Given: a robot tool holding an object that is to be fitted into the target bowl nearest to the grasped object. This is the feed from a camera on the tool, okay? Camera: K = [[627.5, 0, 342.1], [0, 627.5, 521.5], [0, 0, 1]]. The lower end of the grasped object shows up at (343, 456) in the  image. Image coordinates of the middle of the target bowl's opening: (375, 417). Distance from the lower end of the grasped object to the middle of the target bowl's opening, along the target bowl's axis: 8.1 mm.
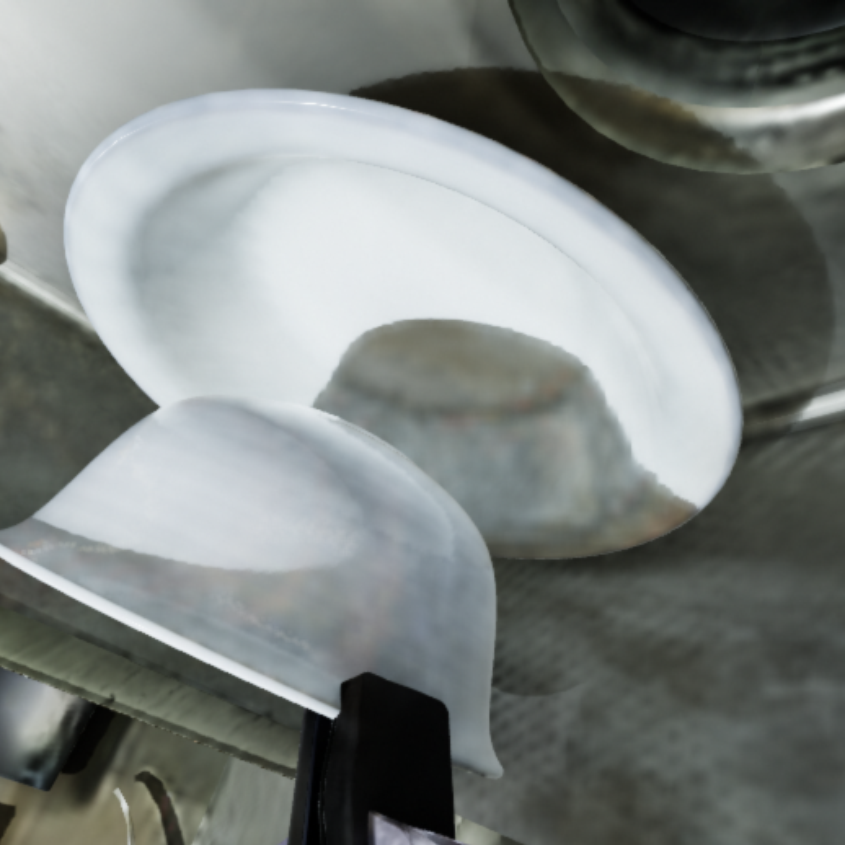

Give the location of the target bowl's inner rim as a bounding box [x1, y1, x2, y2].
[88, 129, 716, 553]
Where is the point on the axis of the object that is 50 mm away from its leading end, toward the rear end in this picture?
(272, 606)
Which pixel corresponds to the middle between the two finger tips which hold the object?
(375, 698)
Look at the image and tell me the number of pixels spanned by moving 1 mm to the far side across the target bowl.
1.7
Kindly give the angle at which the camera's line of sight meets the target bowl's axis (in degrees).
61°
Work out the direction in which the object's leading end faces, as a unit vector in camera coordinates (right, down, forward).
[0.41, -0.89, 0.21]
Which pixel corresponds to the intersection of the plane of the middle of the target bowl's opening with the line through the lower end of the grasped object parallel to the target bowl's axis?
(353, 434)
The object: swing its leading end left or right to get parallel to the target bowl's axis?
left
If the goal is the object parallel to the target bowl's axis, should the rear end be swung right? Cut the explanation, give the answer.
yes
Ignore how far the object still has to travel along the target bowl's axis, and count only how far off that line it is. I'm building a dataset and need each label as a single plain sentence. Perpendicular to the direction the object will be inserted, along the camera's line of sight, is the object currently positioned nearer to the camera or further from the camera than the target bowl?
It is positioned further from the camera.
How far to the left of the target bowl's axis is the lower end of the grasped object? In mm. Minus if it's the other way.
4.0
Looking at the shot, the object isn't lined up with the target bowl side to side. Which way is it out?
Left
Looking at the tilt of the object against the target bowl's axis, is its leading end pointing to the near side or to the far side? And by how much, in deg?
near side, 6°
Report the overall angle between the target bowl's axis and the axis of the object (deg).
7°
